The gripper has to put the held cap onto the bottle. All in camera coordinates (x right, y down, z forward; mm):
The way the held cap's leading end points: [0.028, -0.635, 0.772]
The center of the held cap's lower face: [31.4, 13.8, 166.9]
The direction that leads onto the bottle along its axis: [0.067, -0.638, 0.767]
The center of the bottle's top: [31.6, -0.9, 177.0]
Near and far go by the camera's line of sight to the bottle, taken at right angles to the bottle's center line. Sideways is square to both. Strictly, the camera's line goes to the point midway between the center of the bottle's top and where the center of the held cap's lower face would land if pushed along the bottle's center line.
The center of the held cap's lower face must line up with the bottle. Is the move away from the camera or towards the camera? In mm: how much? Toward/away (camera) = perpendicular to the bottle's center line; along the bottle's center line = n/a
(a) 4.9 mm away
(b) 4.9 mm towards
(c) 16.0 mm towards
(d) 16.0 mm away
b

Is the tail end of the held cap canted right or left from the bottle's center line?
right

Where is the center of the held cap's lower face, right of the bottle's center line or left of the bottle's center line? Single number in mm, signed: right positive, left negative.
0.0
